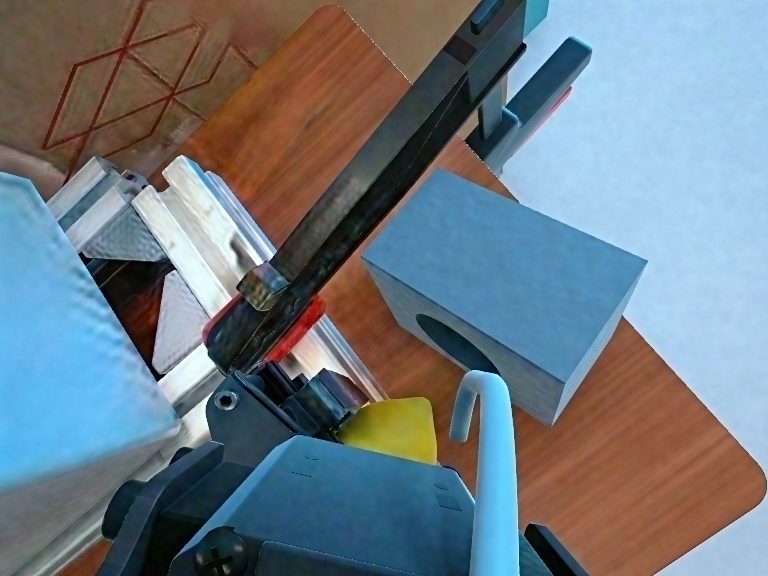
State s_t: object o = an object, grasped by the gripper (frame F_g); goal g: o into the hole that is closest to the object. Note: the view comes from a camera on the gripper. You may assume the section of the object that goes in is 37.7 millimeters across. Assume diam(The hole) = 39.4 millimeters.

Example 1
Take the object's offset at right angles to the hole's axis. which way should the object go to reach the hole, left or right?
left
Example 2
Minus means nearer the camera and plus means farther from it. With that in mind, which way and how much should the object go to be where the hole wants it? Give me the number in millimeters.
-5 mm
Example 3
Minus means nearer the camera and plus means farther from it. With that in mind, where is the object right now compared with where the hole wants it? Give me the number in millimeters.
+5 mm
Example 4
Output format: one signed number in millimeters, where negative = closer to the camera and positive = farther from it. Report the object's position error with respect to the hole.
5
